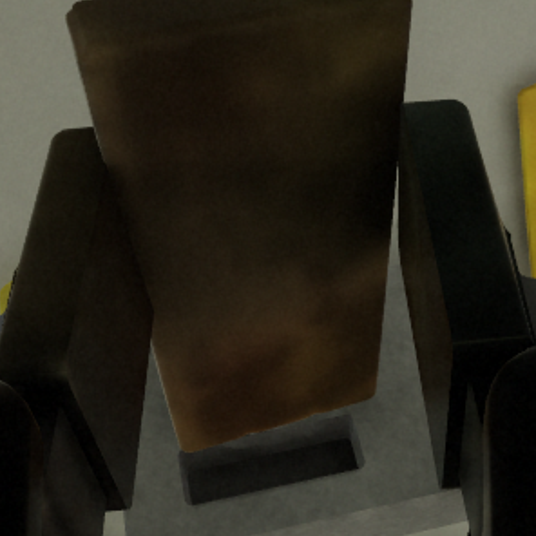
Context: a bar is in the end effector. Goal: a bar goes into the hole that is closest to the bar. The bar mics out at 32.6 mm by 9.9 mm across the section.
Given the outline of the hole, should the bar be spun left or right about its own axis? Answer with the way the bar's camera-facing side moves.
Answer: Left
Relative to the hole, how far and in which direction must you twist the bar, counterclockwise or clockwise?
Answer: Twist it 7° clockwise.
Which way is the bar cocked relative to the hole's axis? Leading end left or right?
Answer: Left
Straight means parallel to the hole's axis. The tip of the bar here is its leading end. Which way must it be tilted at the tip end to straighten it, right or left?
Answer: right
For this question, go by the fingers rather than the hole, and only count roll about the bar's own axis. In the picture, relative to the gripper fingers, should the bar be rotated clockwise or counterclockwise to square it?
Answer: It should be rotated clockwise.
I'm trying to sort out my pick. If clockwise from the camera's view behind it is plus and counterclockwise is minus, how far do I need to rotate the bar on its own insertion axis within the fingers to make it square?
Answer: 17°
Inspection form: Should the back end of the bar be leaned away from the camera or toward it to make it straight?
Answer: The back end should be leaned 10° toward the camera.
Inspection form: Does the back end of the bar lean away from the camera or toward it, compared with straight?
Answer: The back end leans 10° away from the camera.
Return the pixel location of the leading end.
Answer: [273, 404]
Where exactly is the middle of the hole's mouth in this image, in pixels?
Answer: [271, 458]
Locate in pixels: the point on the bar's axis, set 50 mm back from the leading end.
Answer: [252, 149]
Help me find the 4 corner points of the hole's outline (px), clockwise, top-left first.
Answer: [176, 450], [352, 413], [366, 467], [185, 507]
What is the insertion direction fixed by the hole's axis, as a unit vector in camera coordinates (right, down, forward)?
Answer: [-0.01, 0.47, 0.89]
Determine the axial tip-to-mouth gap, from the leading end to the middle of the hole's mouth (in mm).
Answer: 23 mm
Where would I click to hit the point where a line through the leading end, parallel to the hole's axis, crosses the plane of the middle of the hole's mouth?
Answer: [280, 455]
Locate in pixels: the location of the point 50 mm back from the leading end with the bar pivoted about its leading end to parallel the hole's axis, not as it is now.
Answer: [249, 208]
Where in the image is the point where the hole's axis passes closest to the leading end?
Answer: [263, 407]
